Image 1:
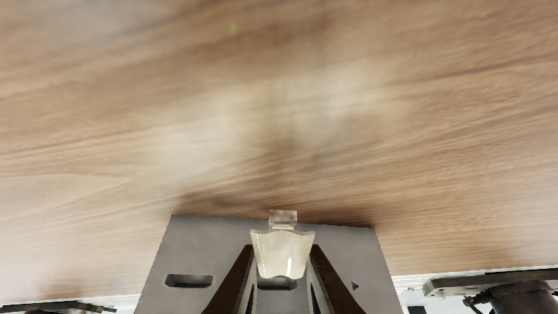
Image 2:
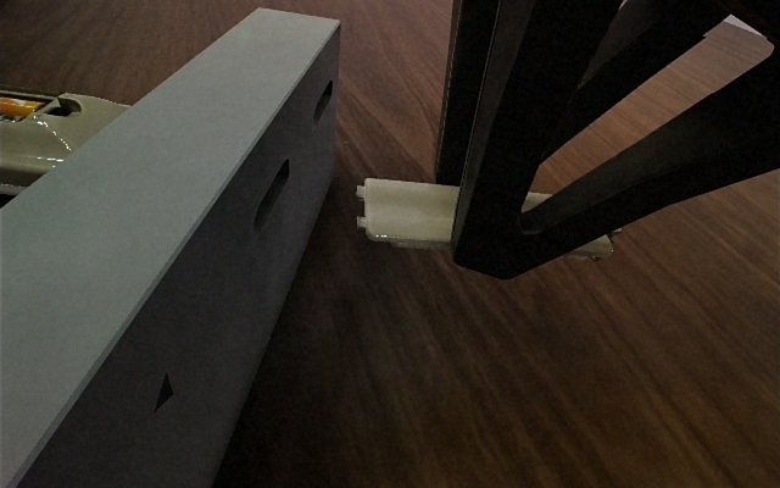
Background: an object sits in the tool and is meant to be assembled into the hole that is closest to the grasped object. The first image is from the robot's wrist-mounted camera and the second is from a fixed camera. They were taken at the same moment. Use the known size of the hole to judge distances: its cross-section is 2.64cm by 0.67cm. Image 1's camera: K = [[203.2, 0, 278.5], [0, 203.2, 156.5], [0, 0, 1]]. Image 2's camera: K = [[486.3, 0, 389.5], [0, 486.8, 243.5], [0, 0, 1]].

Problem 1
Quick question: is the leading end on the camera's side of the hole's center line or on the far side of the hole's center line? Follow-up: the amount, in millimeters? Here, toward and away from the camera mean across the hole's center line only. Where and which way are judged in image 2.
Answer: Far side, 0.2 mm
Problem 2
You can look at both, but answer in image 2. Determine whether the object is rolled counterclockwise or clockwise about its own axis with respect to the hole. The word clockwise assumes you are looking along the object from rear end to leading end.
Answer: Clockwise
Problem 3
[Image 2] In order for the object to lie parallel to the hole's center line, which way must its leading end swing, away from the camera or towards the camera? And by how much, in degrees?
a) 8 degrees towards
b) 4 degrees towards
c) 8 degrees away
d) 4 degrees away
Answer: c
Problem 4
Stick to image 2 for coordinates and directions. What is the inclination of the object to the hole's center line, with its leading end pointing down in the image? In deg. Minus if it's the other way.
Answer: 4
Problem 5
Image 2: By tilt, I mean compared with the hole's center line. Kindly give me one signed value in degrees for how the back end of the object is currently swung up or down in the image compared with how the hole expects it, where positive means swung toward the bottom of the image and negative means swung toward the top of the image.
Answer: -4°
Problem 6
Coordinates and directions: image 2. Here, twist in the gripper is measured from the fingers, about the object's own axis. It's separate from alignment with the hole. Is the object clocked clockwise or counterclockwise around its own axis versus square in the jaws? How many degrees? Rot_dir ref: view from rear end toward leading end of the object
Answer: Clockwise, 2 degrees
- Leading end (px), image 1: (281, 275)
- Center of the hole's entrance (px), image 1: (276, 283)
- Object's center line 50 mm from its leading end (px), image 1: (282, 237)
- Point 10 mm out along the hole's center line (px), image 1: (278, 279)
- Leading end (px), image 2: (357, 207)
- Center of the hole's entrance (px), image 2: (273, 194)
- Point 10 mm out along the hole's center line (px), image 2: (316, 201)
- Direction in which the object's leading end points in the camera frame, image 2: [-0.99, -0.07, -0.13]
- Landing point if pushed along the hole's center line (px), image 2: (273, 193)
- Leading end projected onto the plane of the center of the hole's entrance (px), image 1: (275, 283)
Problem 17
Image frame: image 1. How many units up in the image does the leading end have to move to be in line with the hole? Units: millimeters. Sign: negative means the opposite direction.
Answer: 0.0
